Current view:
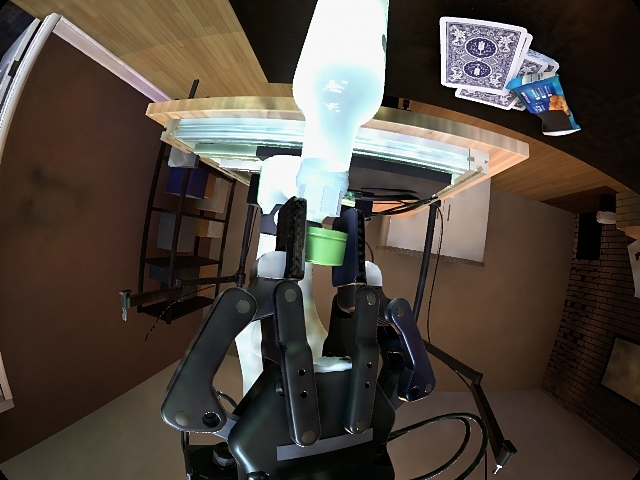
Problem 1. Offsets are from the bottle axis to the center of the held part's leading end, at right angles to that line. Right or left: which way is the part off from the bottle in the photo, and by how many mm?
Right, 3 mm
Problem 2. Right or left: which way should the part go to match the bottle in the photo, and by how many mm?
Left, 3 mm
